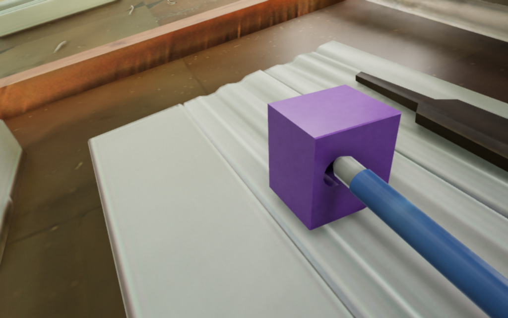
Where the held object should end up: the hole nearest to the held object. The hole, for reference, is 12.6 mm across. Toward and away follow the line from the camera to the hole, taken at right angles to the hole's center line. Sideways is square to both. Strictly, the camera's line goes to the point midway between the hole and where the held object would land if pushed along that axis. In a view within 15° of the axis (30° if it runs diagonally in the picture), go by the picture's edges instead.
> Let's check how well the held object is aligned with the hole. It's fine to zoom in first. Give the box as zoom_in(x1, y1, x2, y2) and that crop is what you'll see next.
zoom_in(290, 100, 420, 230)
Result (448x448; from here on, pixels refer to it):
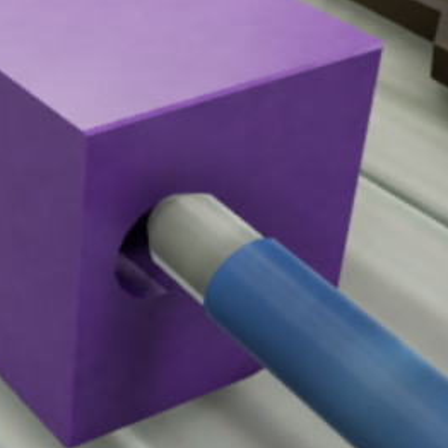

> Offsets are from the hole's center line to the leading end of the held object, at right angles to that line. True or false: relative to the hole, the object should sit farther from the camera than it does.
True

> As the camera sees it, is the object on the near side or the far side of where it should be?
the near side

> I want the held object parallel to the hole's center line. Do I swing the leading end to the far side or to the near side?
Far side

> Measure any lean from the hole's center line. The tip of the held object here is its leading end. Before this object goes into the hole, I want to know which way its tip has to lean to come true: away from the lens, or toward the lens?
Away from the lens

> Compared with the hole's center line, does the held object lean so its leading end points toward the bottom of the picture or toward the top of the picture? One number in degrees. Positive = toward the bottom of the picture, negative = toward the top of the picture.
-2.5

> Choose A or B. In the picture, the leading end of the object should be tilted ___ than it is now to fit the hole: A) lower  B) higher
A
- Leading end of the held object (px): [166, 214]
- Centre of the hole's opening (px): [163, 248]
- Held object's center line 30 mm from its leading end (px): [381, 396]
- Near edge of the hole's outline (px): [132, 225]
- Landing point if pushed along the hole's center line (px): [154, 205]
